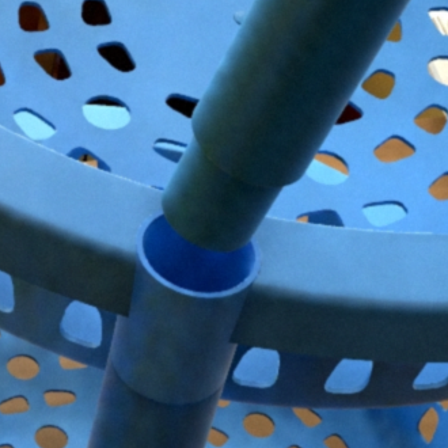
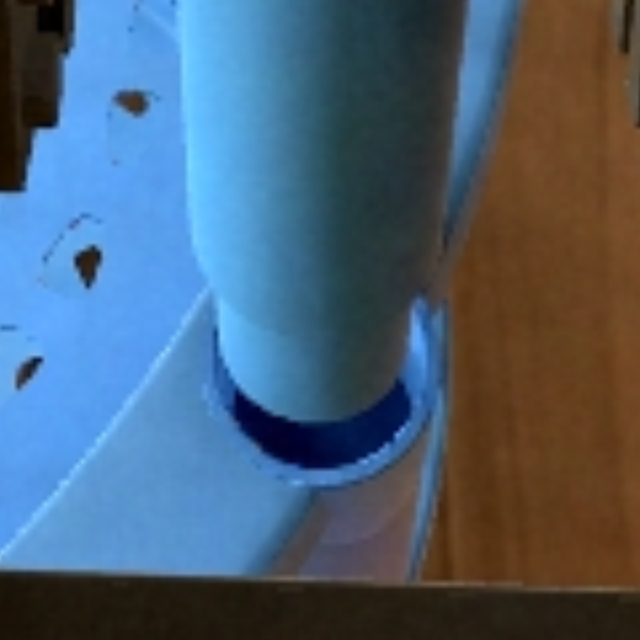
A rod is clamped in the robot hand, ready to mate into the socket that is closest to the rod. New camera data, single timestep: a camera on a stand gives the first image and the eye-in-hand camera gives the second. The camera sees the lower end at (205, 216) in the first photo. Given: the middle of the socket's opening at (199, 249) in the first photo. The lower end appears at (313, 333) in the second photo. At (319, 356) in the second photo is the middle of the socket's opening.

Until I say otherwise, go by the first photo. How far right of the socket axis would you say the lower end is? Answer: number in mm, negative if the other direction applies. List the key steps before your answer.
Lower end at (205, 216), socket at (199, 249)
Gap along the axis ≈ 7.9 mm
Pushed straight in, it lands at (197, 248)
Its miss has a component of 1.9 px left
Scale that way ≈ 5.74 px/mm
Offset = 1.9 / 5.74 = 0.3 mm
Final answer: -0.3

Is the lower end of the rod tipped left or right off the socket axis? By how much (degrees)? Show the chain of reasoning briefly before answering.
Lower end at (205, 216)
30 mm back along its center line: (278, 91)
If it were straight, that would be at (240, 89)
The difference has a component of 37.3 px right
At about 6.15 px/mm, that's 37.3 / 6.15 = 6.1 mm
Its upper end leans asin(6.1 / 30) = 12° that way, so its lower end points left
Final answer: Left, 12 deg

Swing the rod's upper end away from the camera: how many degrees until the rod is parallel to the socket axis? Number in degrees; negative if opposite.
-6
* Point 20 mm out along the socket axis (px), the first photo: (220, 169)
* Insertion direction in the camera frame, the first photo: [-0.20, 0.69, 0.70]
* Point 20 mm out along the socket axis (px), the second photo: (317, 291)
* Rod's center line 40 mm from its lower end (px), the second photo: (320, 68)
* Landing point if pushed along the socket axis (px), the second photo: (314, 357)

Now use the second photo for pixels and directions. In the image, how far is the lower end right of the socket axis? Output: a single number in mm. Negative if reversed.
-0.4

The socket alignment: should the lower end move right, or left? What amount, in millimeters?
Right, 0.4 mm
